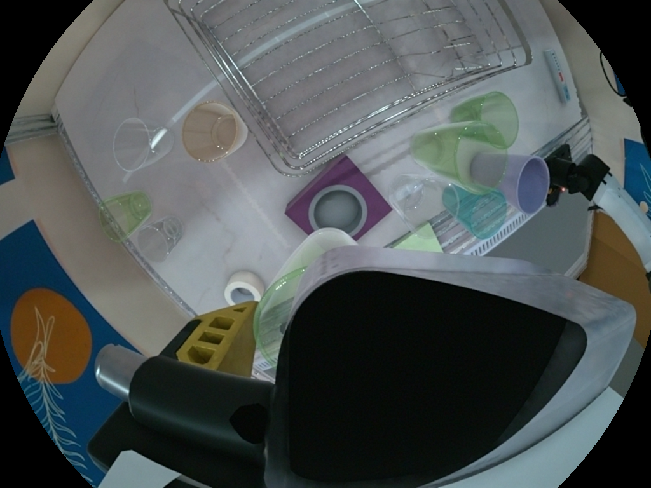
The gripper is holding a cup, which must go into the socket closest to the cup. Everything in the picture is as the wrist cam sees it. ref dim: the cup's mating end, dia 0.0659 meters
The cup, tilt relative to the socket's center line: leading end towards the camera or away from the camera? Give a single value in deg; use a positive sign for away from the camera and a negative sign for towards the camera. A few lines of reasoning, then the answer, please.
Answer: Leading end at (329, 255)
10 mm back along its center line: (329, 258)
If it were straight, that would be at (329, 259)
The difference has a component of 1.6 px towards the camera
At about 0.85 px/mm, that's 1.6 / 0.85 = 1.9 mm
Its rear end leans asin(1.9 / 10) = 11° that way, so its leading end points away from the camera
Answer: 11
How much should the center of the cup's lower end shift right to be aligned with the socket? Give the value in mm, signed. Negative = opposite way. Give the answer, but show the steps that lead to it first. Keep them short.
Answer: Leading end at (329, 255), socket at (338, 213)
Gap along the axis ≈ 81.6 mm
Pushed straight in, it lands at (323, 227)
Its miss has a component of 17.6 px left
Scale that way ≈ 0.73 px/mm
Offset = 17.6 / 0.73 = 24.1 mm
Answer: 24.1
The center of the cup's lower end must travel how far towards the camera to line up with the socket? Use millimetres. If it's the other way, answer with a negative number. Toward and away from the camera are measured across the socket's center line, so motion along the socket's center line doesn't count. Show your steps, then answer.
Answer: Leading end at (329, 255), socket at (338, 213)
Gap along the axis ≈ 81.6 mm
Pushed straight in, it lands at (323, 227)
Its miss has a component of 8.9 px away from the camera
Scale that way ≈ 0.68 px/mm
Offset = 8.9 / 0.68 = 13.1 mm
Answer: 13.1
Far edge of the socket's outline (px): (344, 235)
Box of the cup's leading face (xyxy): [300, 227, 357, 280]
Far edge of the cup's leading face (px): (336, 279)
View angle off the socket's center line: 20°
